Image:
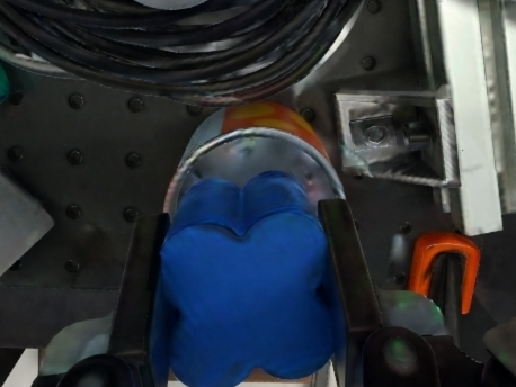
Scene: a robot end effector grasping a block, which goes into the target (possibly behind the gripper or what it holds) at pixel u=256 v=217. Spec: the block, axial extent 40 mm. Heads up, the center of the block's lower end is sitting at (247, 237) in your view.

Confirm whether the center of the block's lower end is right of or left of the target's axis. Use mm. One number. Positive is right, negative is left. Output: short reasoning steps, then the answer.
Leading end at (247, 237), target at (256, 217)
Gap along the axis ≈ 33.7 mm
Pushed straight in, it lands at (247, 194)
Its miss has a component of 8.5 px left
Scale that way ≈ 2.87 px/mm
Offset = 8.5 / 2.87 = 3.0 mm
Final answer: -3.0
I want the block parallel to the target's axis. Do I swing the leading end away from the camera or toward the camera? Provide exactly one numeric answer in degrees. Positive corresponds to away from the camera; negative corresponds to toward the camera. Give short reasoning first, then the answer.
If it were straight, the block would be seen about 25° from end-on
It's seen about 19° from end-on
Its rear end leans 25 - 19 = 6° toward the camera, so its leading end points away from the camera
Final answer: -6
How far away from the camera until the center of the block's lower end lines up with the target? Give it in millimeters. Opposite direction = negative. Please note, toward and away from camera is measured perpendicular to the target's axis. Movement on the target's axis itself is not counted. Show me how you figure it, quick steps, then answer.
Leading end at (247, 237), target at (256, 217)
Gap along the axis ≈ 33.7 mm
Pushed straight in, it lands at (247, 194)
Its miss has a component of 23.6 px toward the camera
Scale that way ≈ 2.72 px/mm
Offset = 23.6 / 2.72 = 8.7 mm
Final answer: 8.7
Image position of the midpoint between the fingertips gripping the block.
(245, 233)
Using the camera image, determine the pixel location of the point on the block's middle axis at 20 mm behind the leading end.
(247, 265)
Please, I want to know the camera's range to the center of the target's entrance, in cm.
19.3 cm
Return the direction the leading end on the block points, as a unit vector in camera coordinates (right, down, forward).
[-0.08, -0.05, 1.00]
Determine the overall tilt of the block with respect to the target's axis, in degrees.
6
